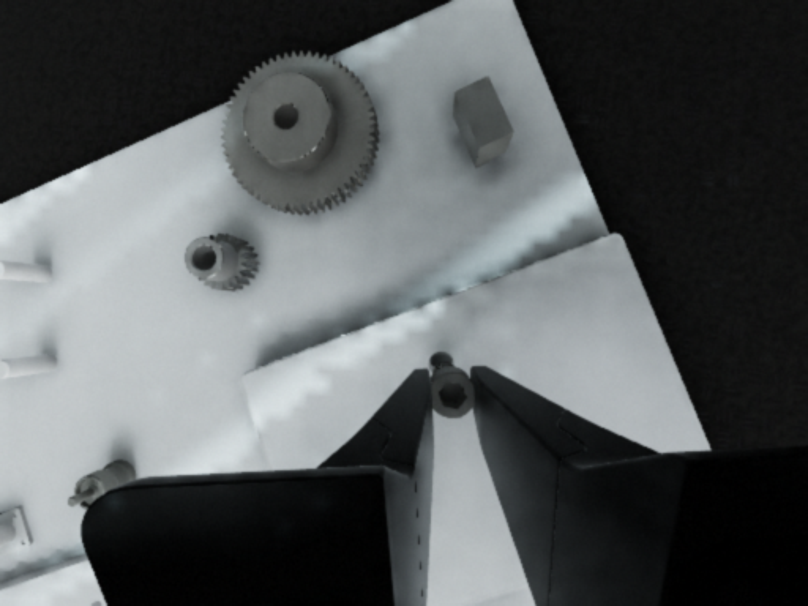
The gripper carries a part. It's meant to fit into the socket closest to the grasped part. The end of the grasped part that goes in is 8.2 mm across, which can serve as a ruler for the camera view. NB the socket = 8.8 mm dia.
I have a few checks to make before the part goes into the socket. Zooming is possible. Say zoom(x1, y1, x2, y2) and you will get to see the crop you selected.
zoom(360, 300, 520, 460)
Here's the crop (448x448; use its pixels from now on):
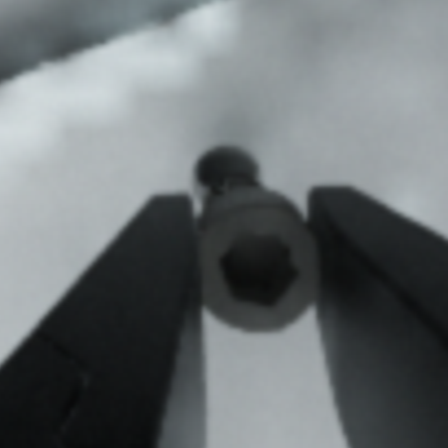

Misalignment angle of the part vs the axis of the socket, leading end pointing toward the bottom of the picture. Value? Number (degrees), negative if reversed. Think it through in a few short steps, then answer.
Leading end at (234, 204)
20 mm back along its center line: (250, 246)
If it were straight, that would be at (235, 235)
The difference has a component of 10.8 px toward the bottom of the picture
At about 9.74 px/mm, that's 10.8 / 9.74 = 1.1 mm
Its back end leans asin(1.1 / 20) = 3° that way, so its leading end points toward the top of the picture
So: -3

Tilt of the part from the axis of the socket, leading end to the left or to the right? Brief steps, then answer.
Leading end at (234, 204)
20 mm back along its center line: (250, 246)
If it were straight, that would be at (235, 235)
The difference has a component of 14.4 px to the right
At about 9.66 px/mm, that's 14.4 / 9.66 = 1.5 mm
Its back end leans asin(1.5 / 20) = 4° that way, so its leading end points to the left
So: left

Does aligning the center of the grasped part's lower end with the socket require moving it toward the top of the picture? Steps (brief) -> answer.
Leading end at (234, 204), socket at (226, 180)
Gap along the axis ≈ 7.2 mm
Pushed straight in, it lands at (234, 195)
Its miss has a component of 15.5 px toward the bottom of the picture
Scale that way ≈ 7.8 px/mm
Offset = 15.5 / 7.8 = 2.0 mm
So: yes

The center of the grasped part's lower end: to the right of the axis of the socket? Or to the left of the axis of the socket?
right

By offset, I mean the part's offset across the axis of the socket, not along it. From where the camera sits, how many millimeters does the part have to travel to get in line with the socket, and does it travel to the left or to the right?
1.0 mm, to the left
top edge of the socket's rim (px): (226, 145)
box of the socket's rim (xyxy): [192, 145, 261, 215]
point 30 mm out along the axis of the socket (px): (225, 220)
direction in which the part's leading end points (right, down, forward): [0.03, -0.03, 1.00]
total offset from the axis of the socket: 2.2 mm
